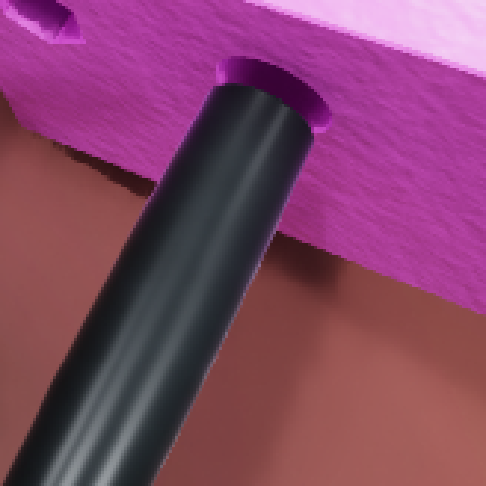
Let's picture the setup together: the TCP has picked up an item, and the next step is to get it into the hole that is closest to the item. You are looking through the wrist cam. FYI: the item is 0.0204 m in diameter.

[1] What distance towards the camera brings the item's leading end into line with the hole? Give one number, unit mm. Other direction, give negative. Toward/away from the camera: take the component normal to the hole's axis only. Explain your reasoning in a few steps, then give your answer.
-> Leading end at (262, 115), hole at (273, 96)
Gap along the axis ≈ 4.9 mm
Pushed straight in, it lands at (274, 91)
Its miss has a component of 4.8 px towards the camera
Scale that way ≈ 2.55 px/mm
Offset = 4.8 / 2.55 = 1.9 mm
So: -1.9
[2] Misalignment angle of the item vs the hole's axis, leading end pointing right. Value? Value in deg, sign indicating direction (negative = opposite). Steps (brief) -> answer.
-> Leading end at (262, 115)
50 mm back along its center line: (125, 388)
If it were straight, that would be at (122, 385)
The difference has a component of 4.5 px right
At about 6.8 px/mm, that's 4.5 / 6.8 = 0.7 mm
Its rear end leans asin(0.7 / 50) = 1° that way, so its leading end points left
So: -1
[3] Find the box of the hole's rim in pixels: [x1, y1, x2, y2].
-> [215, 57, 332, 134]
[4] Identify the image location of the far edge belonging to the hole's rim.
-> (260, 120)
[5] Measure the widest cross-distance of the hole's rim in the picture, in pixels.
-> 129 px
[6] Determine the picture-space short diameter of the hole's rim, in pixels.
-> 55 px
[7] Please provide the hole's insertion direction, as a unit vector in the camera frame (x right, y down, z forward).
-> [0.48, -0.75, 0.46]
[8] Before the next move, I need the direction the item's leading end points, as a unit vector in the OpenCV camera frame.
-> [0.47, -0.76, 0.45]
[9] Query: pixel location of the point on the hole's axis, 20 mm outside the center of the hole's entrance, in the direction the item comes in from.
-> (222, 194)
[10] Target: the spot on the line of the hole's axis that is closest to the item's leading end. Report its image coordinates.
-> (261, 119)
